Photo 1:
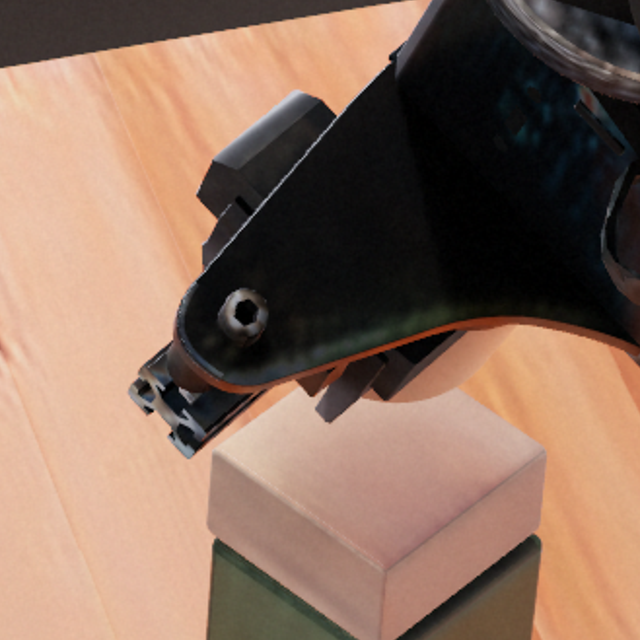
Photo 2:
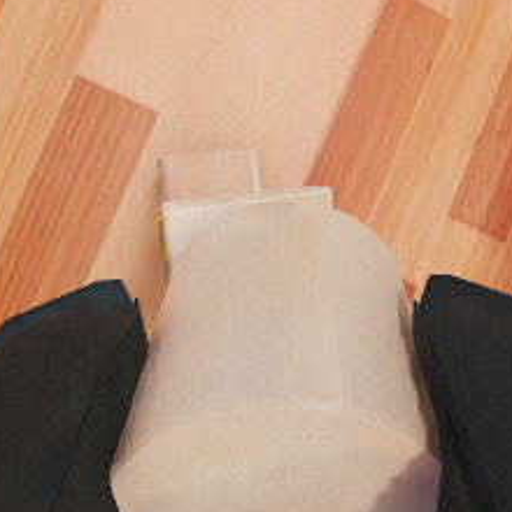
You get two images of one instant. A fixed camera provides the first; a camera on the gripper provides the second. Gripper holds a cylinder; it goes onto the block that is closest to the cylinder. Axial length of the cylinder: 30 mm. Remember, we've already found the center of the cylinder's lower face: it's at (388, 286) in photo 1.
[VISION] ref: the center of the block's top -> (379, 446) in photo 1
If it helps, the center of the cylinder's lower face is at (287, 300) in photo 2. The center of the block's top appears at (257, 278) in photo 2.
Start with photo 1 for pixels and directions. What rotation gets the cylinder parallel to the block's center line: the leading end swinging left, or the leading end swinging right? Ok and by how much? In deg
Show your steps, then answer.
Leading end at (388, 286)
10 mm back along its center line: (408, 260)
If it were straight, that would be at (393, 223)
The difference has a component of 17.3 px right
At about 8.62 px/mm, that's 17.3 / 8.62 = 2.0 mm
Its tail end leans asin(2.0 / 10) = 12° that way, so its leading end points left
=> 12 degrees right

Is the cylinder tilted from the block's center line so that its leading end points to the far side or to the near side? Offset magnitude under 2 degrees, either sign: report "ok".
Far side

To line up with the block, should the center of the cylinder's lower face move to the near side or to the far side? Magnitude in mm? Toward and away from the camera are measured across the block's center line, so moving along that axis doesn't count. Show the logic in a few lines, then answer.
Leading end at (388, 286), block at (379, 446)
Gap along the axis ≈ 26.6 mm
Pushed straight on, it lands at (375, 445)
Its miss has a component of 1.0 px to the far side
Scale that way ≈ 5.86 px/mm
Offset = 1.0 / 5.86 = 0.2 mm
=> 0.2 mm to the near side

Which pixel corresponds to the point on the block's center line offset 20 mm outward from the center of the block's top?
(389, 328)

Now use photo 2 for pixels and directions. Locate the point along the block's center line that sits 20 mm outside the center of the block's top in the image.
(279, 296)

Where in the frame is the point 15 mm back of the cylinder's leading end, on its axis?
(285, 390)

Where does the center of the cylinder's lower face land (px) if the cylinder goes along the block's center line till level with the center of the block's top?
(256, 275)

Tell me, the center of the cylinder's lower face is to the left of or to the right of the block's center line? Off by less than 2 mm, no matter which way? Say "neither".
neither
